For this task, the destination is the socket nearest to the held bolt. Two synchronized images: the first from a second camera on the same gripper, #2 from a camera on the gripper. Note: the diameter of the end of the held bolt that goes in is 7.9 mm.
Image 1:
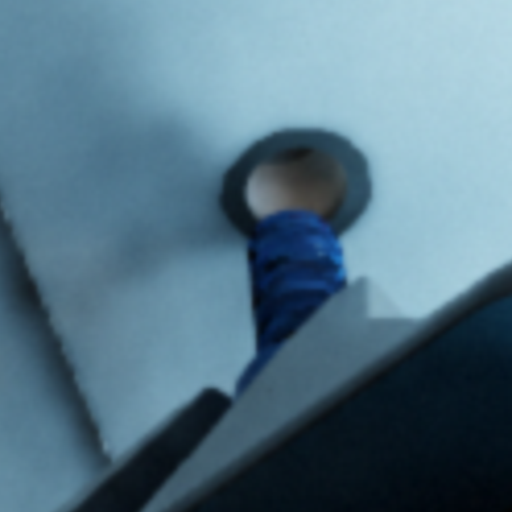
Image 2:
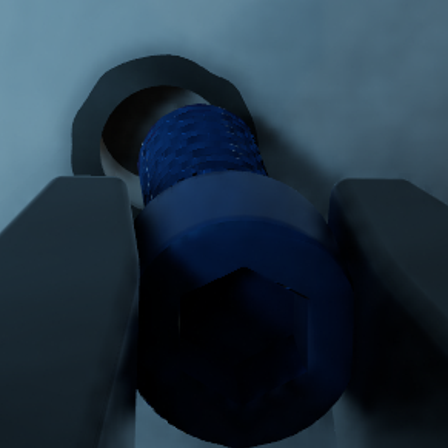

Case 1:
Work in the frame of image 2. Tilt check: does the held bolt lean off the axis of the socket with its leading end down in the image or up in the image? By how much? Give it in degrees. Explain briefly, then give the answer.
Leading end at [198, 160]
20 mm back along its center line: [228, 277]
If it were straight, that would be at [217, 242]
The difference has a component of 35.2 px down in the image
At about 18.12 px/mm, that's 35.2 / 18.12 = 1.9 mm
Its rear end leans asin(1.9 / 20) = 5° that way, so its leading end points up in the image
Final answer: 5° up
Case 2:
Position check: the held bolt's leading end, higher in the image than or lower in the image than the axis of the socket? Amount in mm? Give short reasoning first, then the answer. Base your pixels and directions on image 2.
Leading end at [198, 160], socket at [164, 149]
Gap along the axis ≈ 5.7 mm
Pushed straight in, it lands at [194, 141]
Its miss has a component of 8.4 px up in the image
Scale that way ≈ 14.6 px/mm
Offset = 8.4 / 14.6 = 0.6 mm
Final answer: 0.6 mm higher
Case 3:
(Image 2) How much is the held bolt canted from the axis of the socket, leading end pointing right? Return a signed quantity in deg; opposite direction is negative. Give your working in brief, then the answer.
Leading end at [198, 160]
20 mm back along its center line: [228, 277]
If it were straight, that would be at [217, 242]
The difference has a component of 11.3 px right
At about 18.34 px/mm, that's 11.3 / 18.34 = 0.6 mm
Its rear end leans asin(0.6 / 20) = 2° that way, so its leading end points left
Final answer: -2
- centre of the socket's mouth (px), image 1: [297, 189]
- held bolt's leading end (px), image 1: [294, 248]
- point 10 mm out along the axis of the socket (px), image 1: [316, 262]
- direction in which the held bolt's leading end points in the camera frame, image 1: [-0.03, -0.38, 0.93]
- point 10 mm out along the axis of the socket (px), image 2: [169, 184]
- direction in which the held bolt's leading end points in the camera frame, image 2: [0.01, -0.14, 0.99]
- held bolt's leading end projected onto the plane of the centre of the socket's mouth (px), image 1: [283, 207]
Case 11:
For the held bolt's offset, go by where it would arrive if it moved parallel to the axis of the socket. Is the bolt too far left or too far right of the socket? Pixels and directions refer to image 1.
left
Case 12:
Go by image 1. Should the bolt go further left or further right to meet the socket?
right
